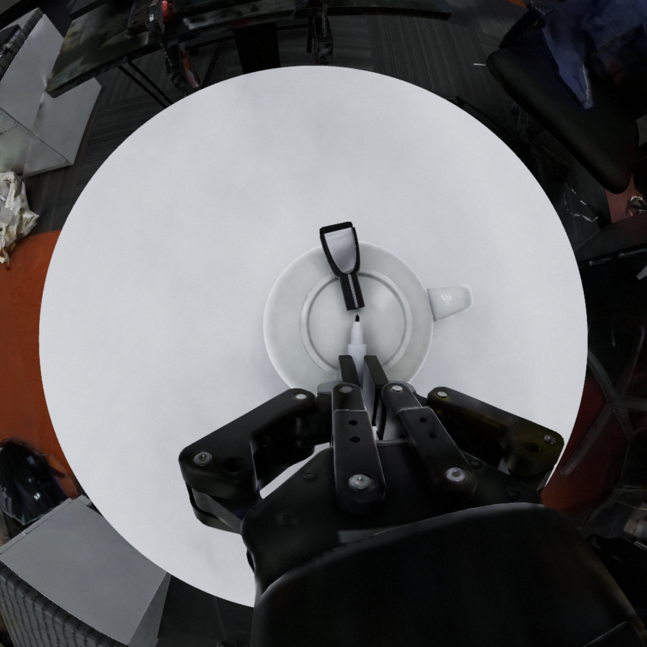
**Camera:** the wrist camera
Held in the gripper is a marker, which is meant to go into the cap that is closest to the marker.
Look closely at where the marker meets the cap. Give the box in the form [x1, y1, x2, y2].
[310, 290, 410, 390]
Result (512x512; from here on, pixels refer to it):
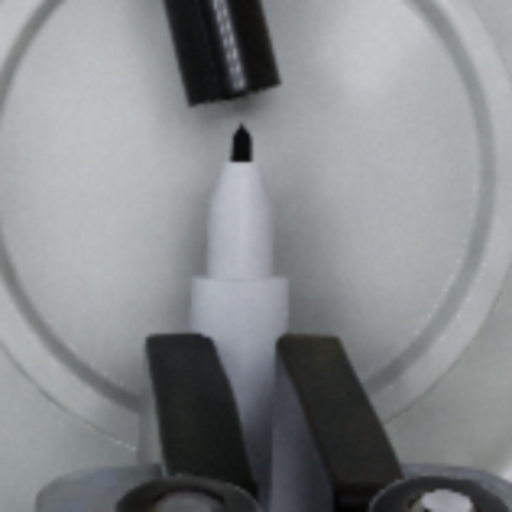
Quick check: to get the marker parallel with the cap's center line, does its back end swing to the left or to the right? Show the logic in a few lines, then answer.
Leading end at (242, 123)
20 mm back along its center line: (238, 315)
If it were straight, that would be at (286, 310)
The difference has a component of 47.5 px to the left
At about 9.61 px/mm, that's 47.5 / 9.61 = 4.9 mm
Its back end leans asin(4.9 / 20) = 14° that way, so its leading end points to the right
=> Right
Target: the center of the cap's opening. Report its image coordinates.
(235, 97)
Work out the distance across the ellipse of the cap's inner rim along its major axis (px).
72 px
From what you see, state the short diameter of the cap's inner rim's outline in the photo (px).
2 px
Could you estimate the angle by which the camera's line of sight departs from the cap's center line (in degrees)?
88 degrees
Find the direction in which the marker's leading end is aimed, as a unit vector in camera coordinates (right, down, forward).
[0.01, -1.00, -0.01]
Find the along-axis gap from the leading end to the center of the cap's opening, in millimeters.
2.8 mm
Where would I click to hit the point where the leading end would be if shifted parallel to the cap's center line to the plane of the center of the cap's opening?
(235, 97)
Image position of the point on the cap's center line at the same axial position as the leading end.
(241, 123)
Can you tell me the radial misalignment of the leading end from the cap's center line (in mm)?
0.4 mm
